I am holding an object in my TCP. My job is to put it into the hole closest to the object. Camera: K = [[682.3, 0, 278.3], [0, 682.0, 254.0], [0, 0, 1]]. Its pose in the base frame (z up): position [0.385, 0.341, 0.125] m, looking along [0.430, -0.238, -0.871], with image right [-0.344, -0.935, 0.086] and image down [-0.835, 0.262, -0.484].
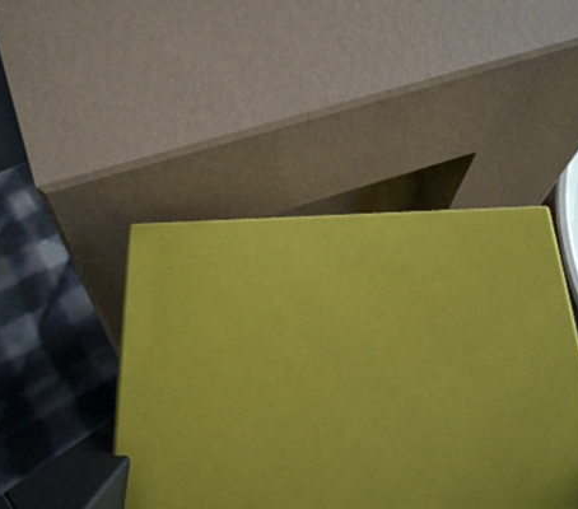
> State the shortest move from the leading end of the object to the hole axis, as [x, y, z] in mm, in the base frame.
[0.1, -3.1, -17.3]
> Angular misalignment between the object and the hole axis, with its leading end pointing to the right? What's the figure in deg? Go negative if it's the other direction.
+19
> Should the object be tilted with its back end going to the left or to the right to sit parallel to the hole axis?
right
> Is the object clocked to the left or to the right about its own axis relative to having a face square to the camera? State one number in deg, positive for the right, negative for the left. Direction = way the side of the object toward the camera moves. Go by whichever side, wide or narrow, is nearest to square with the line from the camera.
+3
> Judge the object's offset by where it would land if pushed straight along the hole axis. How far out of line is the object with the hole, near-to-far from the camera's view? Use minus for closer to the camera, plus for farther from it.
-17.4 mm
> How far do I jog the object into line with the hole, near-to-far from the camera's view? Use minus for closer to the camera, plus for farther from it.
+17.4 mm
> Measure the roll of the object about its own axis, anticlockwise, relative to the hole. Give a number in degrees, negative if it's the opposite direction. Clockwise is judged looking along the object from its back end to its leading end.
+5
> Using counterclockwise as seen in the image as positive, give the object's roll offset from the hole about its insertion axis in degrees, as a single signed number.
5
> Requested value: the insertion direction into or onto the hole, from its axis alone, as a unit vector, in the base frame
[1.00, 0.02, 0.00]
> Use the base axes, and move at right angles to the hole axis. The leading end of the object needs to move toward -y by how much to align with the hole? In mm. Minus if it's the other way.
+3.1
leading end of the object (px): (329, 292)
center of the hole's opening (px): (309, 277)
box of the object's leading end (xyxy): [126, 203, 549, 348]
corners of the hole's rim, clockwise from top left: (154, 250), (477, 151), (406, 294), (183, 371)
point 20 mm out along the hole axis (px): (347, 363)
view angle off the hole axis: 68°
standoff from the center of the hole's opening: 11.4 mm
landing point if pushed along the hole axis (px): (305, 239)
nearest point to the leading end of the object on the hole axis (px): (330, 325)
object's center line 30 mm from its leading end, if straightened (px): (403, 453)
